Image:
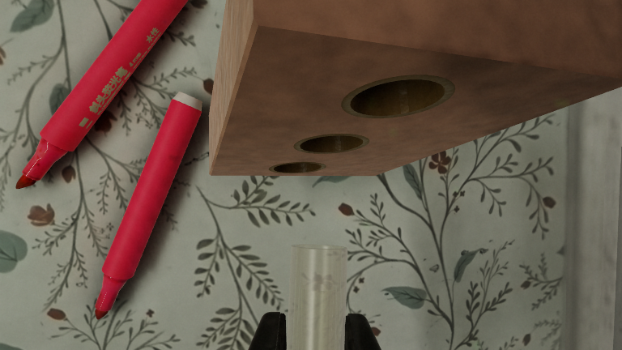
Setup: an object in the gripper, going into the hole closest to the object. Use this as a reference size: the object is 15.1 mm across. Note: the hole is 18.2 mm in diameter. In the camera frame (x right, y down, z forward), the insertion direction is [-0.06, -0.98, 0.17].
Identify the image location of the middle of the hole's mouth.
[331, 144]
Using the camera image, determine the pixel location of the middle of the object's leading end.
[319, 246]
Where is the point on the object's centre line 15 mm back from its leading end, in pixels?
[317, 304]
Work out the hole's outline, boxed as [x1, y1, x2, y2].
[299, 135, 363, 152]
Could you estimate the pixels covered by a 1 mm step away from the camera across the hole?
0.9
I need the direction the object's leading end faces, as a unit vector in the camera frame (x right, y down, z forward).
[0.04, -0.99, 0.13]
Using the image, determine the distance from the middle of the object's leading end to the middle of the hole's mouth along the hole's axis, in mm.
28.4
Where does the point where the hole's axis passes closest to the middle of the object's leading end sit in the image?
[338, 245]
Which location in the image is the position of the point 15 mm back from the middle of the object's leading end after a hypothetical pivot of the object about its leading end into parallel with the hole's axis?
[322, 305]
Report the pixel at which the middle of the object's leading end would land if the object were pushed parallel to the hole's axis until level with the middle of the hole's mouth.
[313, 143]
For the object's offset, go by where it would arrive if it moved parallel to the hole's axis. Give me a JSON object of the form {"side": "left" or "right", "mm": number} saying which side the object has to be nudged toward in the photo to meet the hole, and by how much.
{"side": "right", "mm": 5.2}
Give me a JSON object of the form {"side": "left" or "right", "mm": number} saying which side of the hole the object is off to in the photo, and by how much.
{"side": "left", "mm": 5.2}
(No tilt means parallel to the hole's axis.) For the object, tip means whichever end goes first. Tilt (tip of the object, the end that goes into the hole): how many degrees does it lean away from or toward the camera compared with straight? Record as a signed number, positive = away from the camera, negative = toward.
-2°
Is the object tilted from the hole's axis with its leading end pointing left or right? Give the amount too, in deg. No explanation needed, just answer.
6° right
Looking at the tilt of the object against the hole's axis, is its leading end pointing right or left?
right
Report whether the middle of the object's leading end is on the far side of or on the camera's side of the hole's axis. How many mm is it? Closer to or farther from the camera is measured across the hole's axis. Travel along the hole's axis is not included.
2.7 mm to the camera's side
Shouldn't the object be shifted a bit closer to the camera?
No
